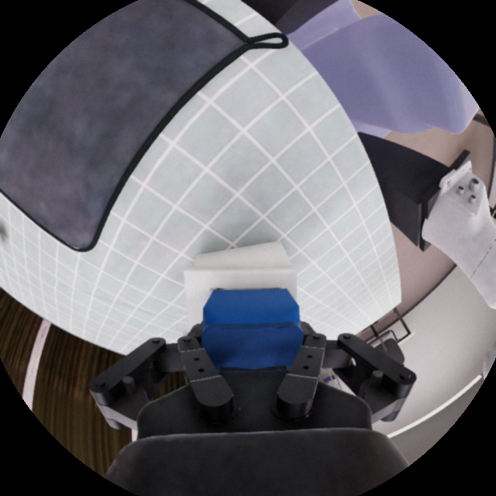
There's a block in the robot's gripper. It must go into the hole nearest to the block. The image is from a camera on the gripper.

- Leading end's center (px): (250, 322)

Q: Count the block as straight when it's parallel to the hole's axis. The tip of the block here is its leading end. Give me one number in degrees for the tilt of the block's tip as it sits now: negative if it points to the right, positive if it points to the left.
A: +6°
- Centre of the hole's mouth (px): (245, 321)

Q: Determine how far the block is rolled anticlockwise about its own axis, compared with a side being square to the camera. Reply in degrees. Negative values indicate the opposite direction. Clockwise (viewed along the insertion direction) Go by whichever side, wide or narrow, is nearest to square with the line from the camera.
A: -1

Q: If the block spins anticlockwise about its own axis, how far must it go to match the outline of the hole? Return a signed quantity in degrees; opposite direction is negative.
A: 1

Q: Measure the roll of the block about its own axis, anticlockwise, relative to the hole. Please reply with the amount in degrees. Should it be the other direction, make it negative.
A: -1
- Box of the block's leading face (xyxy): [212, 288, 287, 350]
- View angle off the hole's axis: 23°
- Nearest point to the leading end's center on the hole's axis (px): (244, 325)

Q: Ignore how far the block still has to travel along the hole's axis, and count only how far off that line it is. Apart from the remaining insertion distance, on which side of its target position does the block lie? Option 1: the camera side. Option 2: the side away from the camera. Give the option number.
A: 1
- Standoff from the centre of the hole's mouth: 9.6 mm

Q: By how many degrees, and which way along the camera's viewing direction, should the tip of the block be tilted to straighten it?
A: 4° away from the camera

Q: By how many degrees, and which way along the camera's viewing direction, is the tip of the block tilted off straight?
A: 4° toward the camera
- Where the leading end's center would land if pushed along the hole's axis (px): (251, 318)
